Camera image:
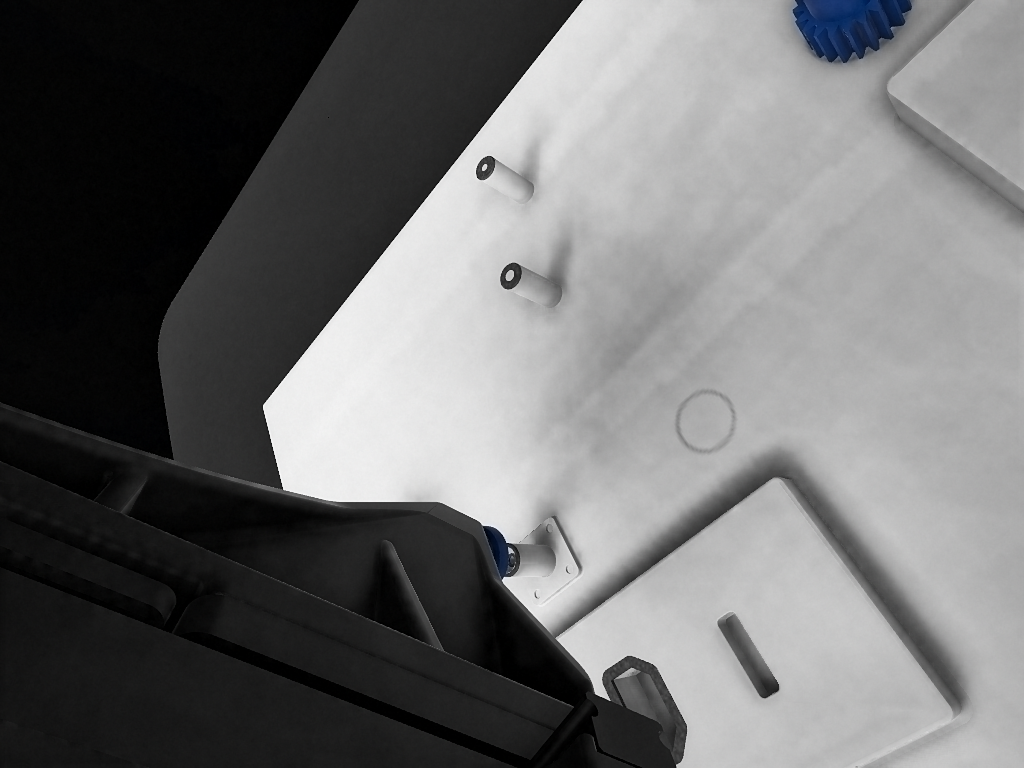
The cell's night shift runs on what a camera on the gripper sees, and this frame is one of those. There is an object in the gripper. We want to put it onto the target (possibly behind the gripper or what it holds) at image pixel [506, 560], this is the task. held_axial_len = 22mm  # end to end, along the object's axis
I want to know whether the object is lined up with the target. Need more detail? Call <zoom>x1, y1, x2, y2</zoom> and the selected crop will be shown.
<zoom>440, 510, 570, 640</zoom>
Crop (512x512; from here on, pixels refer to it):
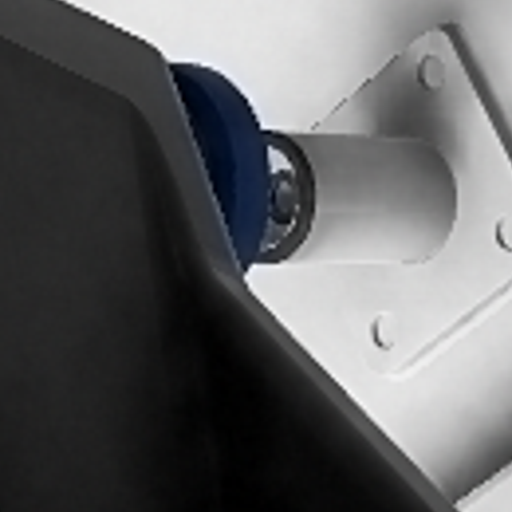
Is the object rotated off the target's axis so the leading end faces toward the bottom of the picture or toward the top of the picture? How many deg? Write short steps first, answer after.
Leading end at [185, 188]
10 mm back along its center line: [65, 183]
If it were straight, that would be at [65, 185]
The difference has a component of 2.3 px toward the top of the picture
At about 18.1 px/mm, that's 2.3 / 18.1 = 0.1 mm
Its rear end leans asin(0.1 / 10) = 1° that way, so its leading end points toward the bottom of the picture
Final answer: Down, 1°
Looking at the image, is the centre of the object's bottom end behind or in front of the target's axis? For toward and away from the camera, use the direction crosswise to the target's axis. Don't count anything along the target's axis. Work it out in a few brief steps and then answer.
Leading end at [185, 188], target at [260, 197]
Gap along the axis ≈ 11.9 mm
Pushed straight on, it lands at [315, 191]
Its miss has a component of 54.5 px toward the viewer
Scale that way ≈ 11.92 px/mm
Offset = 54.5 / 11.92 = 4.6 mm
Final answer: In front
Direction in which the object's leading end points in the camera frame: [0.66, 0.21, 0.72]
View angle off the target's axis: 41°
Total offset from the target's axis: 4.6 mm
